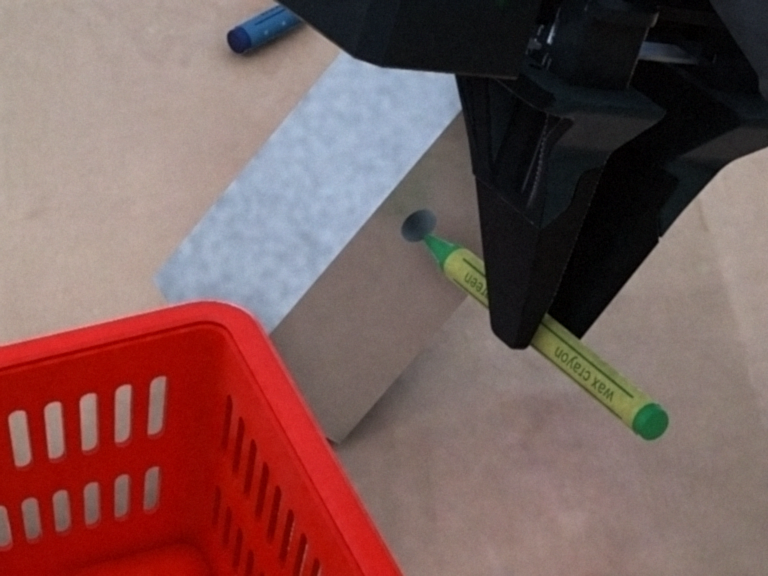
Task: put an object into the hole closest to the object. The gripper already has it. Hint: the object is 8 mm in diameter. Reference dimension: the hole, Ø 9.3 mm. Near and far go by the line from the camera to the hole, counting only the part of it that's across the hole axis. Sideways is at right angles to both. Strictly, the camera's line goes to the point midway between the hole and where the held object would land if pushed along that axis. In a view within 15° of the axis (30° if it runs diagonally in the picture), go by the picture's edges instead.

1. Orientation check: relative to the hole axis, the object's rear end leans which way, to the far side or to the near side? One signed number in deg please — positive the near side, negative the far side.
2.2
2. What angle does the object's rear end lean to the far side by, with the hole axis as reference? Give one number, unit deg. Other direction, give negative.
-2.2
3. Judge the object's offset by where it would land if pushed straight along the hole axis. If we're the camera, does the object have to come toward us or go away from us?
toward us
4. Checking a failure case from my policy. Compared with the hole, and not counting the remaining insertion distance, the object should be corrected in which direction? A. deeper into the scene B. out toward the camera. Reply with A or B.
B
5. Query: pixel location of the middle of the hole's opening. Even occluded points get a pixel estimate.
(418, 225)
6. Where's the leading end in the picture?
(426, 237)
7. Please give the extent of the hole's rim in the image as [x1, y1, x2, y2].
[400, 209, 436, 242]
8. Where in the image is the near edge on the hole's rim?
(410, 214)
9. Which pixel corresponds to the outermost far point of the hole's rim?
(427, 236)
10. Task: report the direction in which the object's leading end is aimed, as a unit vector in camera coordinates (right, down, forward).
[-0.52, -0.45, 0.73]
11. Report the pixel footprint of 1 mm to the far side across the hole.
3.0
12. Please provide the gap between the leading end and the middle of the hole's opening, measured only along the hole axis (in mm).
3.0 mm
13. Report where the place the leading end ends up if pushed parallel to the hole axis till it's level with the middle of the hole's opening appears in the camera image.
(420, 230)
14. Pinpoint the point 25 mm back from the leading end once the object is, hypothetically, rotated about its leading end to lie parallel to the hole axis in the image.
(474, 298)
